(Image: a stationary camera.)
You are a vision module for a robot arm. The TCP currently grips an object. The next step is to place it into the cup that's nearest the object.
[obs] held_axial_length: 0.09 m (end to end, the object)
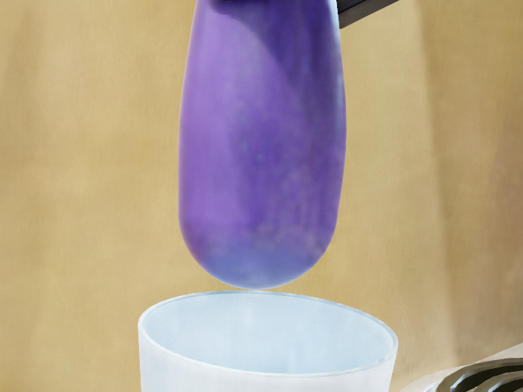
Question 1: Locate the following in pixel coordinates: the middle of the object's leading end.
(254, 289)
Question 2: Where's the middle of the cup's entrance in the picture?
(270, 328)
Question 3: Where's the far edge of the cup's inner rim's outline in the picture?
(272, 292)
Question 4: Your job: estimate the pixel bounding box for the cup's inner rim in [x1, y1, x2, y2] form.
[143, 292, 392, 373]
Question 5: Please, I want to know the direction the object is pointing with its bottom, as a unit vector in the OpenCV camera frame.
[-0.04, 0.99, 0.11]
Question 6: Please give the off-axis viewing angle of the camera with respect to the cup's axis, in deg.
71 degrees
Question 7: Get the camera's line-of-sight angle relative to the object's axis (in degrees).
85 degrees
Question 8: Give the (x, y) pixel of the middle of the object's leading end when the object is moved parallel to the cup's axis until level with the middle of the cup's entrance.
(252, 314)
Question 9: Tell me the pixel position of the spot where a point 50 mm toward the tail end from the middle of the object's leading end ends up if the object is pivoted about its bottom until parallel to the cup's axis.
(275, 22)
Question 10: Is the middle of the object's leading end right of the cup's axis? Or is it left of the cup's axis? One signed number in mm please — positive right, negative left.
-3.6
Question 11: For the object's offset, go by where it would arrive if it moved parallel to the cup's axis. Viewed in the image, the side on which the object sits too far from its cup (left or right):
Left
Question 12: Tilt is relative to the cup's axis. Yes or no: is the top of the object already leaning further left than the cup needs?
yes
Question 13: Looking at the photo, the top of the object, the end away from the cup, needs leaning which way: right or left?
right
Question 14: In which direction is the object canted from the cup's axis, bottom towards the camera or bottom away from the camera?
towards
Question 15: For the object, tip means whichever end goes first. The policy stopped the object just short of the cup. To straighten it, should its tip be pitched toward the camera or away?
Its tip should be pitched away from the camera.
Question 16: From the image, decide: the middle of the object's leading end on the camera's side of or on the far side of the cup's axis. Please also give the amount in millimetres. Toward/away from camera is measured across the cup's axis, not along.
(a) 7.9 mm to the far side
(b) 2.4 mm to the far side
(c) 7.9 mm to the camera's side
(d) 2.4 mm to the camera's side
a
